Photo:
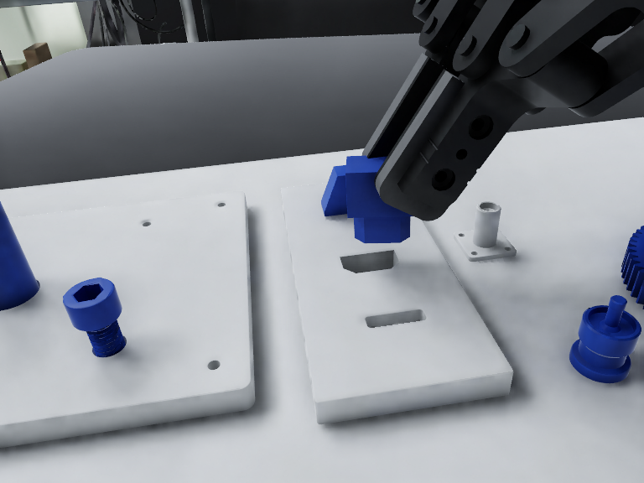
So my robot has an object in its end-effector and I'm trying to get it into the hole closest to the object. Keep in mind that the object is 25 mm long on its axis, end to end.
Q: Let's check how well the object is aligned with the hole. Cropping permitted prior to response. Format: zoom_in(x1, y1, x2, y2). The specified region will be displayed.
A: zoom_in(310, 140, 480, 310)
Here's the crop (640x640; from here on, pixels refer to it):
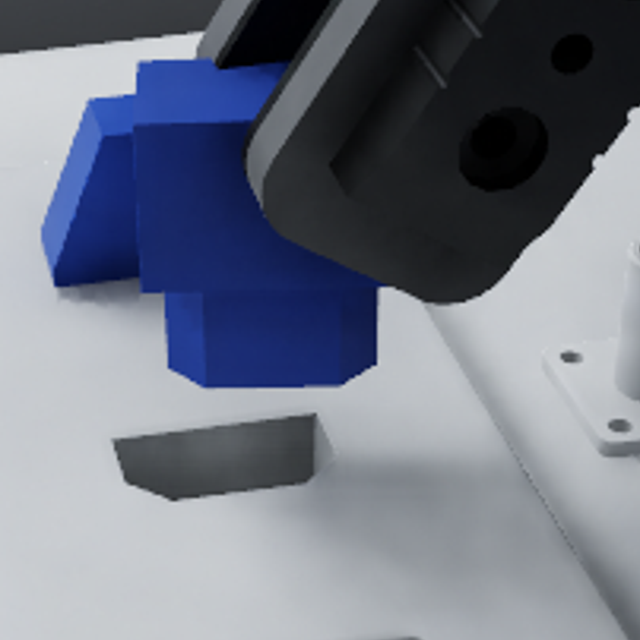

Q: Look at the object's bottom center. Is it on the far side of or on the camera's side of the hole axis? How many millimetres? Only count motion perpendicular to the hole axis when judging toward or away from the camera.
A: Far side, 1.1 mm

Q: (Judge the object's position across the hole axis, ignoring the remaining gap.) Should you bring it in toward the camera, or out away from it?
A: In toward the camera

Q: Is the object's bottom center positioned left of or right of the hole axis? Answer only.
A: Right

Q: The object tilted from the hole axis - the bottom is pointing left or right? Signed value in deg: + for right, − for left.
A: 1
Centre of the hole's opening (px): (226, 457)
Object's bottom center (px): (271, 358)
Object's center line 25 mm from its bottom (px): (268, 91)
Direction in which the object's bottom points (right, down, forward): [0.07, 0.84, 0.54]
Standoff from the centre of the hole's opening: 9.7 mm
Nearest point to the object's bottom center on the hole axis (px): (225, 365)
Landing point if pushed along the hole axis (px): (271, 450)
